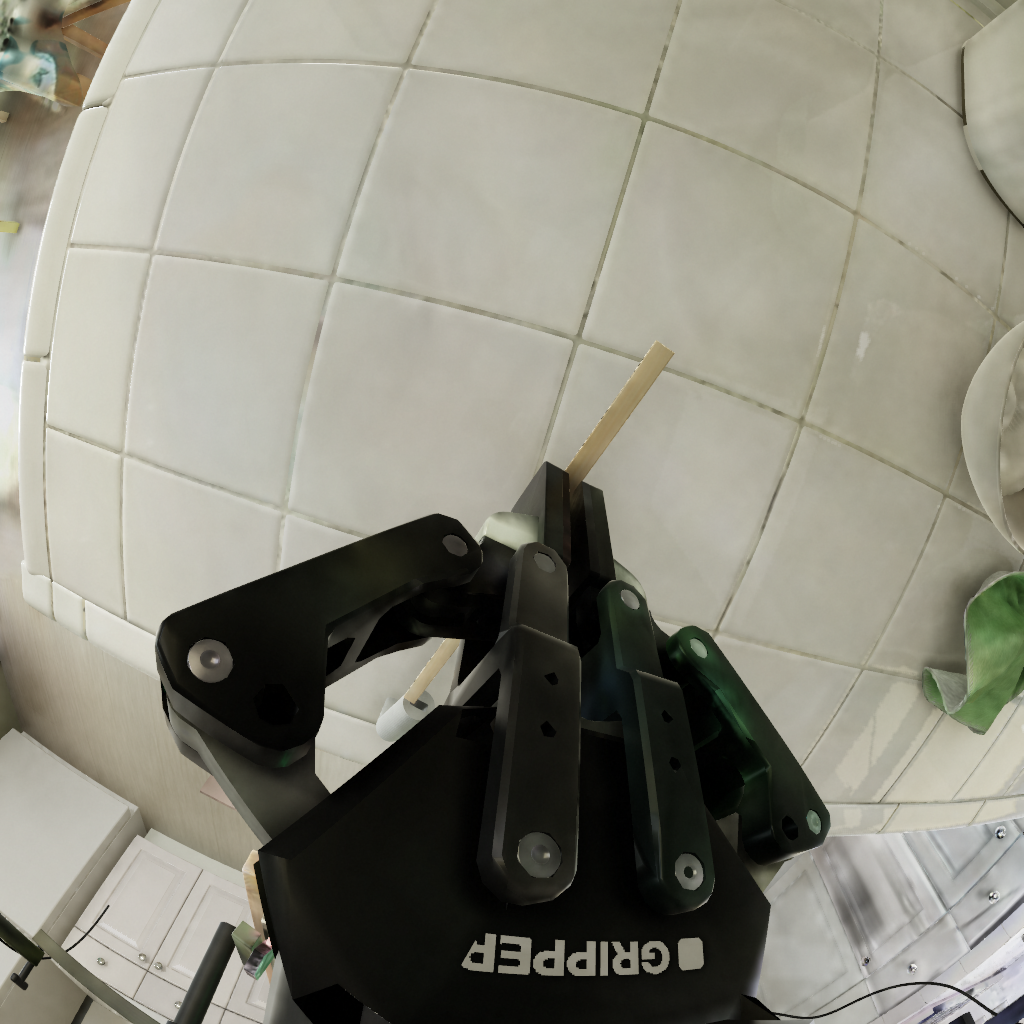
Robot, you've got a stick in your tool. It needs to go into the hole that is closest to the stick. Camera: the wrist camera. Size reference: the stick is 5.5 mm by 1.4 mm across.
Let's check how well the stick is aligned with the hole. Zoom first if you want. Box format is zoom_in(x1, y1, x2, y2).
zoom_in(330, 640, 430, 740)
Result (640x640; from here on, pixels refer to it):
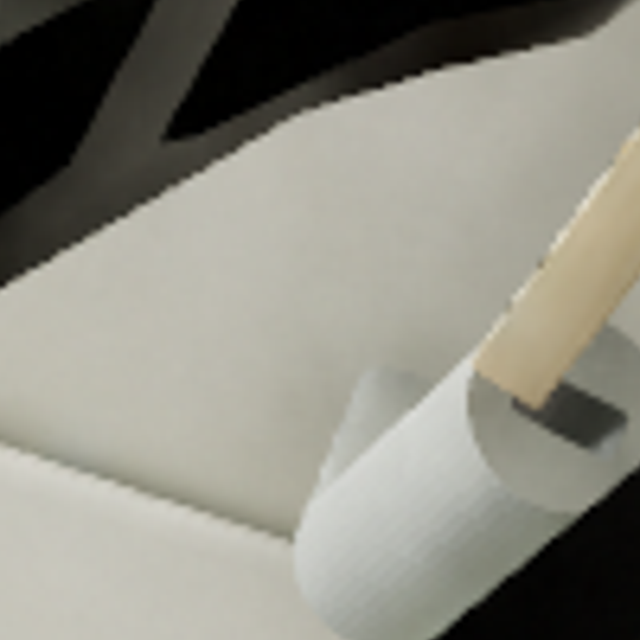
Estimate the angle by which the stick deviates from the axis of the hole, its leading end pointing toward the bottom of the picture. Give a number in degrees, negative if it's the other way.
12
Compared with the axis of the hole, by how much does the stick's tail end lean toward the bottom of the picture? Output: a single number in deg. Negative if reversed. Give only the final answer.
-12
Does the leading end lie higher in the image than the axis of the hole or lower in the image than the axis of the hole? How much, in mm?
0 mm
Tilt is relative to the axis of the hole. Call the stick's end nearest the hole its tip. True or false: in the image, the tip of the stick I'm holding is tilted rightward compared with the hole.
False
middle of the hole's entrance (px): [570, 412]
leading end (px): [507, 380]
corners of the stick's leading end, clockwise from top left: [476, 351], [546, 396], [537, 410], [467, 365]
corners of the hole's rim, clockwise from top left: [530, 360], [631, 416], [610, 463], [507, 407]
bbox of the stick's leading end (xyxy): [467, 351, 546, 410]
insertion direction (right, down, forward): [-0.45, 0.56, 0.69]
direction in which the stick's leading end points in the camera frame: [-0.47, 0.70, 0.53]
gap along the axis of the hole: 4 mm
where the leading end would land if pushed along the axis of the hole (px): [490, 395]
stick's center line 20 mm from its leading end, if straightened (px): [600, 297]
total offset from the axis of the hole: 6 mm
